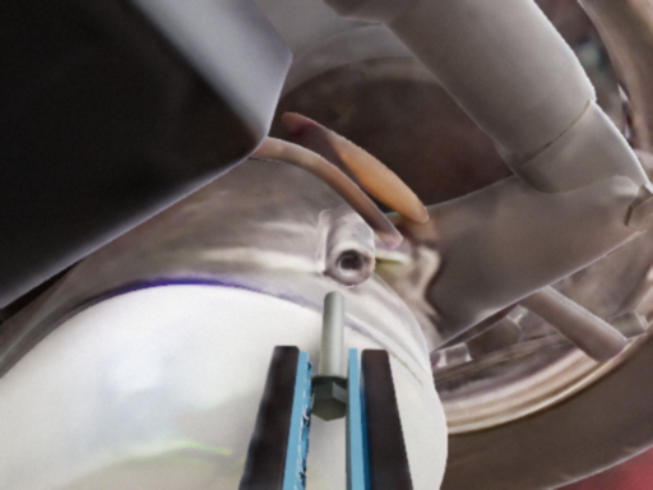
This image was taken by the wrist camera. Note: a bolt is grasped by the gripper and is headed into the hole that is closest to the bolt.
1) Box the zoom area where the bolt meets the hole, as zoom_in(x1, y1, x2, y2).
zoom_in(260, 210, 440, 390)
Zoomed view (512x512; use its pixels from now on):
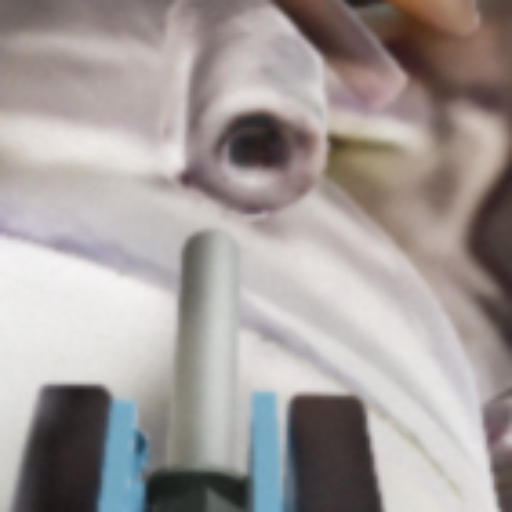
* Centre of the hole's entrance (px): [254, 155]
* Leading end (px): [211, 248]
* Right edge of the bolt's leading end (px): [241, 250]
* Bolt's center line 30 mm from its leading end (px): [200, 475]
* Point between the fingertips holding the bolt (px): [197, 494]
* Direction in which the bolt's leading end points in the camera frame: [0.04, -0.58, 0.81]
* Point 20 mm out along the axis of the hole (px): [251, 269]
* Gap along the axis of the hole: 0.0071 m
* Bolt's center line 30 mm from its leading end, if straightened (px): [198, 449]
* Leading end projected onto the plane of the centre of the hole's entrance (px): [214, 209]
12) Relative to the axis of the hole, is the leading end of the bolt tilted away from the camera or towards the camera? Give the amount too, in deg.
Towards, 6 degrees
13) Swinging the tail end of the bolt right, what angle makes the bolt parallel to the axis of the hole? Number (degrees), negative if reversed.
-1
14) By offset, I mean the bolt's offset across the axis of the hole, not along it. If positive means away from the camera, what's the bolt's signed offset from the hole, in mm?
+6.9 mm
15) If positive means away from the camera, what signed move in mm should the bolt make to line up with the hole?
-6.9 mm
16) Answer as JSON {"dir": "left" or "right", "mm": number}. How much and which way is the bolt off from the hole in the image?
{"dir": "left", "mm": 3.9}
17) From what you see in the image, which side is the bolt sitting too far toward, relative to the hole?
The left
